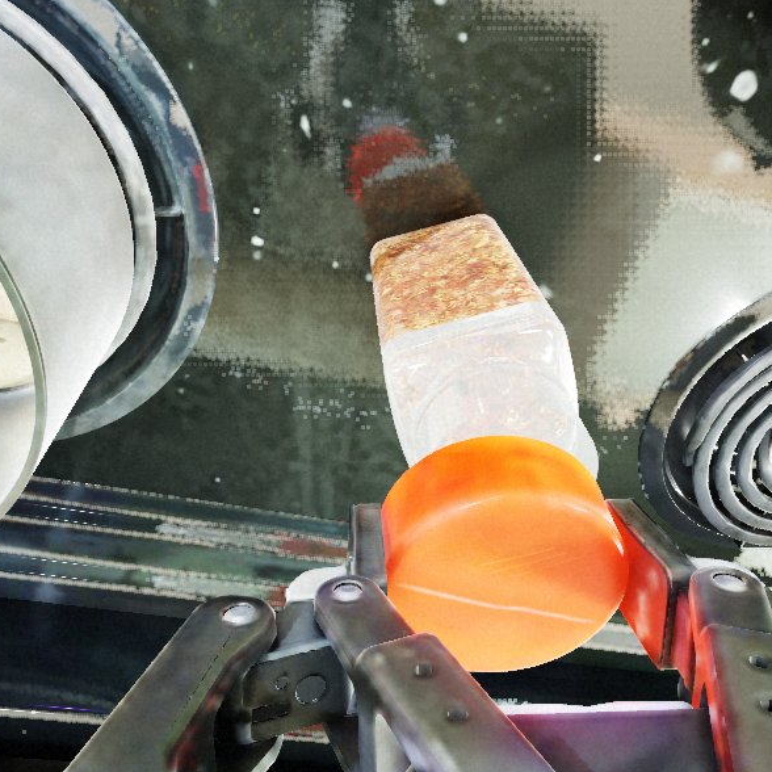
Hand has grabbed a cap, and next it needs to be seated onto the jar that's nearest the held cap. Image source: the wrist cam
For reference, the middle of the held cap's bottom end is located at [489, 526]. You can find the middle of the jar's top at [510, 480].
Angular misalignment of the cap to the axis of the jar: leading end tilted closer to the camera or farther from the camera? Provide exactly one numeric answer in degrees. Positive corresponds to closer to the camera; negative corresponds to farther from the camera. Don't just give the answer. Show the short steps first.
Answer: Leading end at [489, 526]
20 mm back along its center line: [504, 588]
If it were straight, that would be at [506, 588]
The difference has a component of 1.3 px closer to the camera
At about 3.07 px/mm, that's 1.3 / 3.07 = 0.4 mm
Its tail end leans asin(0.4 / 20) = 1° that way, so its leading end points farther from the camera
So: -1
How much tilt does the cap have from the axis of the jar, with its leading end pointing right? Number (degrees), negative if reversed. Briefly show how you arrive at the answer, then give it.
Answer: Leading end at [489, 526]
20 mm back along its center line: [504, 588]
If it were straight, that would be at [506, 588]
The difference has a component of 1.8 px left
At about 4.52 px/mm, that's 1.8 / 4.52 = 0.4 mm
Its tail end leans asin(0.4 / 20) = 1° that way, so its leading end points right
So: +1
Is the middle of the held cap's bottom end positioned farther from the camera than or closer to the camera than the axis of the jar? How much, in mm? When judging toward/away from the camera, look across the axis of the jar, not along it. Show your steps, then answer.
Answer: Leading end at [489, 526], jar at [510, 480]
Gap along the axis ≈ 23.8 mm
Pushed straight on, it lands at [472, 467]
Its miss has a component of 23.8 px closer to the camera
Scale that way ≈ 2.75 px/mm
Offset = 23.8 / 2.75 = 8.7 mm
So: 8.7 mm closer
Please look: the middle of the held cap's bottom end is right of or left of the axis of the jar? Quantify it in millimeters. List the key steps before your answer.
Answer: Leading end at [489, 526], jar at [510, 480]
Gap along the axis ≈ 23.8 mm
Pushed straight on, it lands at [472, 467]
Its miss has a component of 31.9 px left
Scale that way ≈ 3.6 px/mm
Offset = 31.9 / 3.6 = 8.9 mm
So: 8.9 mm left
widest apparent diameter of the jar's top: 180 px
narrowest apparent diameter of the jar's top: 136 px
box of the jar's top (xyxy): [421, 406, 598, 545]
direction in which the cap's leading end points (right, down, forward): [-0.04, -0.52, 0.85]
